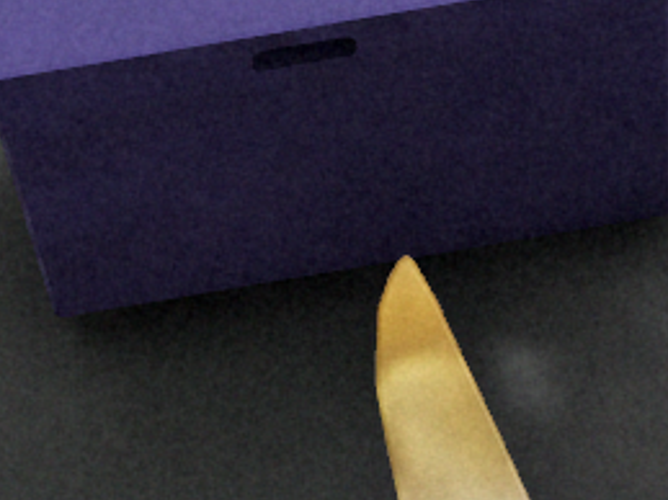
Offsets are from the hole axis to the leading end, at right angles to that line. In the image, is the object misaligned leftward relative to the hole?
No

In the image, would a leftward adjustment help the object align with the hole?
Yes

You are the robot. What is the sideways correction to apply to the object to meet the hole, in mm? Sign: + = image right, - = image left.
-5.6 mm

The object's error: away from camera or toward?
Away from the camera.

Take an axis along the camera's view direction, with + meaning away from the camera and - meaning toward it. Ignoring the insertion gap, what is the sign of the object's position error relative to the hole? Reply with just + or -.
+

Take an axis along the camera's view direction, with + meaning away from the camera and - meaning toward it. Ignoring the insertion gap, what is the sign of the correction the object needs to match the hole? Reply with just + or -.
-
